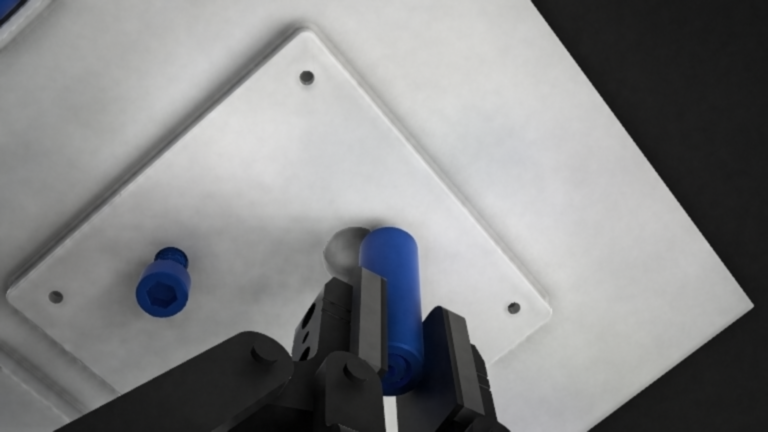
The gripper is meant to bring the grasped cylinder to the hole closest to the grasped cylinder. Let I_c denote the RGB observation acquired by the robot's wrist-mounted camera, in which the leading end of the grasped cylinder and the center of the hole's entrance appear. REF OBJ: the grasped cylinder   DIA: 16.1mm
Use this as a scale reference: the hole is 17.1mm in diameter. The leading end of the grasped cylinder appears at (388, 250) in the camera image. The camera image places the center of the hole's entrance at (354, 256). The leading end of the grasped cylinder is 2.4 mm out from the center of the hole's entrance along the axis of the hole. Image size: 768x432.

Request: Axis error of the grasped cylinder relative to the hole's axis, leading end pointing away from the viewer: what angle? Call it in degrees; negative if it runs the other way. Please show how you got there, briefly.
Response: Leading end at (388, 250)
30 mm back along its center line: (388, 318)
If it were straight, that would be at (405, 299)
The difference has a component of 14.9 px away from the viewer
At about 3.65 px/mm, that's 14.9 / 3.65 = 4.1 mm
Its back end leans asin(4.1 / 30) = 8° that way, so its leading end points toward the viewer
Final answer: -8

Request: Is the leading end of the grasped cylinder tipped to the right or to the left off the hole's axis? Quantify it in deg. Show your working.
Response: Leading end at (388, 250)
30 mm back along its center line: (388, 318)
If it were straight, that would be at (405, 299)
The difference has a component of 20.3 px to the left
At about 4.12 px/mm, that's 20.3 / 4.12 = 4.9 mm
Its back end leans asin(4.9 / 30) = 9° that way, so its leading end points to the right
Final answer: Right, 9 degrees
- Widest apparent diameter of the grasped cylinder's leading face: 58 px
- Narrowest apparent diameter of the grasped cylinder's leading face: 49 px
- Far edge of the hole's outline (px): (361, 283)
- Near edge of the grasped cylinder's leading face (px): (381, 226)
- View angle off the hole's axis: 24 degrees
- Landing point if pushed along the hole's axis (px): (387, 247)
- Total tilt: 12 degrees
